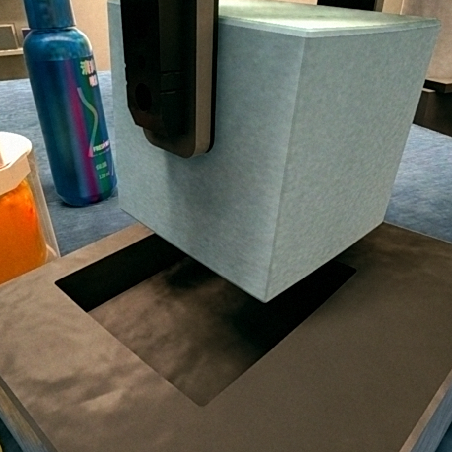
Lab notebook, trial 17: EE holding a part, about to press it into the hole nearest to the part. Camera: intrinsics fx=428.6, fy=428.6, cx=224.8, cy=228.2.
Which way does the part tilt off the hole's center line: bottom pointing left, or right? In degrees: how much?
Left, 6°
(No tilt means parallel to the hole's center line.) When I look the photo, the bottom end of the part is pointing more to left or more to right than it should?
left
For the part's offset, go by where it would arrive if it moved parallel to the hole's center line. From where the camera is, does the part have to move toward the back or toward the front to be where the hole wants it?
front
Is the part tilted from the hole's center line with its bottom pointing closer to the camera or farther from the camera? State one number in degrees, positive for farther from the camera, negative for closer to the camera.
1
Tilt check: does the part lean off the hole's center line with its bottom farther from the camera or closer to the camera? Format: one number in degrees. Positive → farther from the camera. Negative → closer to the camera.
1
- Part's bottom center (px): (252, 217)
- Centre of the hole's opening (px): (205, 277)
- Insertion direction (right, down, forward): [0.04, 0.87, 0.49]
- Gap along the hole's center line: 12.8 mm
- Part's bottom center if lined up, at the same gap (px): (202, 245)
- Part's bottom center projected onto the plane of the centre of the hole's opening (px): (252, 246)
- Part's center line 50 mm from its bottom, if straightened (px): (250, 77)
